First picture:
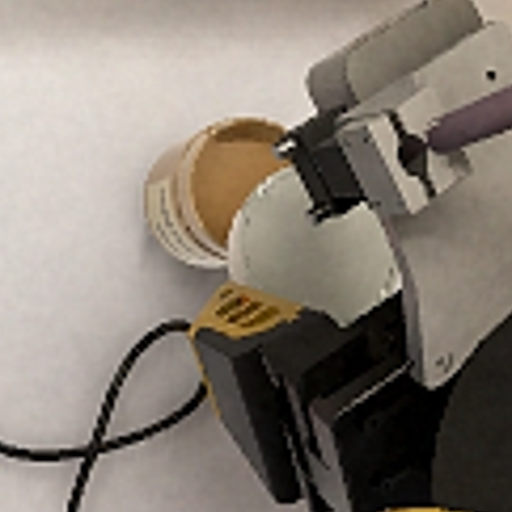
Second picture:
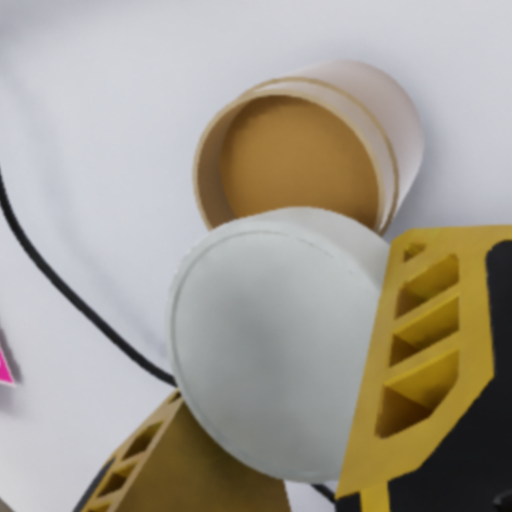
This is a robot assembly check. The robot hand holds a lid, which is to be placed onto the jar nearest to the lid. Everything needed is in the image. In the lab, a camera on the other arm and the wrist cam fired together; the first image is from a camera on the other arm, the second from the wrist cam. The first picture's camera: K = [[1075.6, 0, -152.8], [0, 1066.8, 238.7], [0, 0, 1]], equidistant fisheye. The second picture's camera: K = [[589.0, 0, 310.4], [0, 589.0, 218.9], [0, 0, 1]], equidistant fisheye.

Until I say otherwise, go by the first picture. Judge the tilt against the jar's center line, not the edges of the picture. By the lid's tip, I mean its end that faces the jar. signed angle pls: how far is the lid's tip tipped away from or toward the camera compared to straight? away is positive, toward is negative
+5.1°
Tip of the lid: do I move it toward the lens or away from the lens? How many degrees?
Toward the lens, 5.1°
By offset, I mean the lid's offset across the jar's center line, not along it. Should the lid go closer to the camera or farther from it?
Closer
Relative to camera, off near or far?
Far
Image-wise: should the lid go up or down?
Up
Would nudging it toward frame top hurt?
No
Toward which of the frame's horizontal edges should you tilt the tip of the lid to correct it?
Toward the top edge
